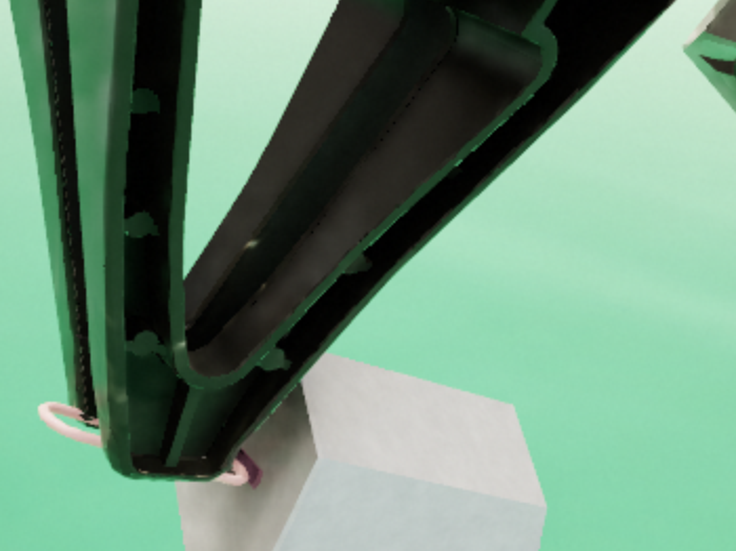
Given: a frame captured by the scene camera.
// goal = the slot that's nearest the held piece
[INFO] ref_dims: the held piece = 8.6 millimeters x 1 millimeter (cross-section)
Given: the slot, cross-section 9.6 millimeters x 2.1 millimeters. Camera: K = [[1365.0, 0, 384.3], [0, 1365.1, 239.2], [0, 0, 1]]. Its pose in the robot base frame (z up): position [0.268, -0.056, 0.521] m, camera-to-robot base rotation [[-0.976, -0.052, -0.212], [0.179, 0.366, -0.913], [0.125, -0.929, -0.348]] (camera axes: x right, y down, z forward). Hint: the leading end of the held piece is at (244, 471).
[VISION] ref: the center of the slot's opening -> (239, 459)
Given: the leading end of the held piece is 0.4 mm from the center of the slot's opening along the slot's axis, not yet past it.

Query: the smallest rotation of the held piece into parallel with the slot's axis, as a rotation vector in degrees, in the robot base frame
[-1, 4, 0]

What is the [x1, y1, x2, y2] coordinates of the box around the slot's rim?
[221, 435, 258, 484]

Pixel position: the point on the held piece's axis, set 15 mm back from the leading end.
(141, 441)

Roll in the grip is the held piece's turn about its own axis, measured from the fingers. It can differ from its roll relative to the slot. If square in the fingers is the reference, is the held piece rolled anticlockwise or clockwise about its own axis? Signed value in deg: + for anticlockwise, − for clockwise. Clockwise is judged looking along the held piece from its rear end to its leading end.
0

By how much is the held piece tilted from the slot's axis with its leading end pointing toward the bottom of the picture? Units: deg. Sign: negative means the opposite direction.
4

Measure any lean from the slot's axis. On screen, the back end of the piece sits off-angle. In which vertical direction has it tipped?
Up

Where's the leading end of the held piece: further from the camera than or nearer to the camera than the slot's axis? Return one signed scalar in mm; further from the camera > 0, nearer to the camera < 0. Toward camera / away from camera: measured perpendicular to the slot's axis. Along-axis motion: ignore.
-2.2

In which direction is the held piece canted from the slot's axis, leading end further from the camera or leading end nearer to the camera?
Further

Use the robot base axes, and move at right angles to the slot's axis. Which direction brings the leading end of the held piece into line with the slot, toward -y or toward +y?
-y

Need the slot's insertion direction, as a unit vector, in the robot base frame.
[-0.88, -0.32, -0.36]

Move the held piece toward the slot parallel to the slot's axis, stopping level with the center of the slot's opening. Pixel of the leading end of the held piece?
(247, 472)
